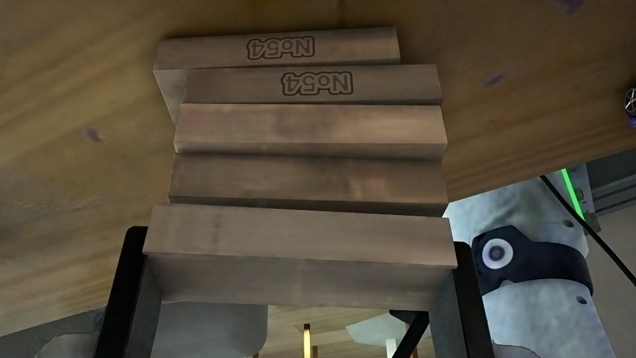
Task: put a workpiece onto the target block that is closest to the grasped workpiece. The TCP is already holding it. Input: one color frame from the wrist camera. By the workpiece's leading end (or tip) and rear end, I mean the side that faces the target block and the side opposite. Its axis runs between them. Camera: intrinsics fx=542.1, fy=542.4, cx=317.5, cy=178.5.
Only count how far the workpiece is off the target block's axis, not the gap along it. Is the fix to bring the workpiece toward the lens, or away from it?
Away from the lens, 4.0 mm.
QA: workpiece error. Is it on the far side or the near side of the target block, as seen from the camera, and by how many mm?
Near side, 4.0 mm
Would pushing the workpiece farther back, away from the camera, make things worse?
No
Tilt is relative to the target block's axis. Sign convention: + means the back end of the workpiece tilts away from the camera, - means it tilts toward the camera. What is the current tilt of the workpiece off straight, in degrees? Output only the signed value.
-4
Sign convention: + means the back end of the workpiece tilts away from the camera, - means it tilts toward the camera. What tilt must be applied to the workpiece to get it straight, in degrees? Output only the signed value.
+4
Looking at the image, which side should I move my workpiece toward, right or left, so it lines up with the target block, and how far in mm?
Right, 1.9 mm
